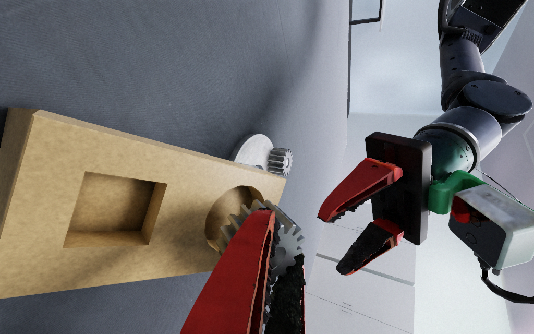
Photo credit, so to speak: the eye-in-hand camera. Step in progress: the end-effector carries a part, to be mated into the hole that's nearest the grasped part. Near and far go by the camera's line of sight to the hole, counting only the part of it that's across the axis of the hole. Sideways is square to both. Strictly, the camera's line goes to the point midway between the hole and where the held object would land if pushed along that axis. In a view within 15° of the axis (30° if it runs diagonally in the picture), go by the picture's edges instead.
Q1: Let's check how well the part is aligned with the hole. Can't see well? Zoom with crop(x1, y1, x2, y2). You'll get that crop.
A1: crop(150, 170, 290, 310)
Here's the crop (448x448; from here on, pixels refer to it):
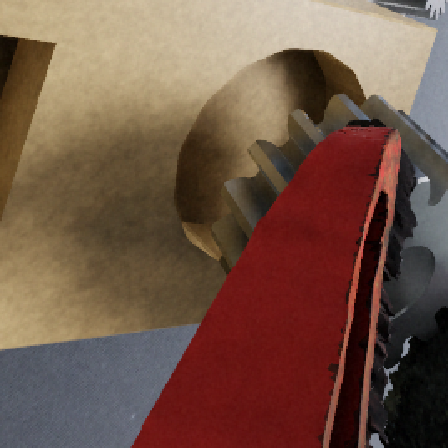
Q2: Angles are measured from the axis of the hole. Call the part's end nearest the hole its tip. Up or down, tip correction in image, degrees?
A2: Down 11°
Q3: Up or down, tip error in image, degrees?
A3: Up 11°
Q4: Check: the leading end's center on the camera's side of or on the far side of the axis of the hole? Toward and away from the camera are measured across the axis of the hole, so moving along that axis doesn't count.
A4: far side
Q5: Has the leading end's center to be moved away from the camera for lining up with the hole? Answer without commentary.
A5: no
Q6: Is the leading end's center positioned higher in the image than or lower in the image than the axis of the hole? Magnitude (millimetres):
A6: lower, 1 mm
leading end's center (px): [319, 190]
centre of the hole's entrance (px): [281, 157]
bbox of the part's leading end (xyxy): [210, 92, 412, 282]
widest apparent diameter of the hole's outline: 236 px
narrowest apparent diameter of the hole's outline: 167 px
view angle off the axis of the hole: 43°
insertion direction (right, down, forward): [-0.64, -0.25, 0.73]
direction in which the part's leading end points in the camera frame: [-0.54, -0.42, 0.73]
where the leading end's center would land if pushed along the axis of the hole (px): [291, 169]
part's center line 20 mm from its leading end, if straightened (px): [390, 245]
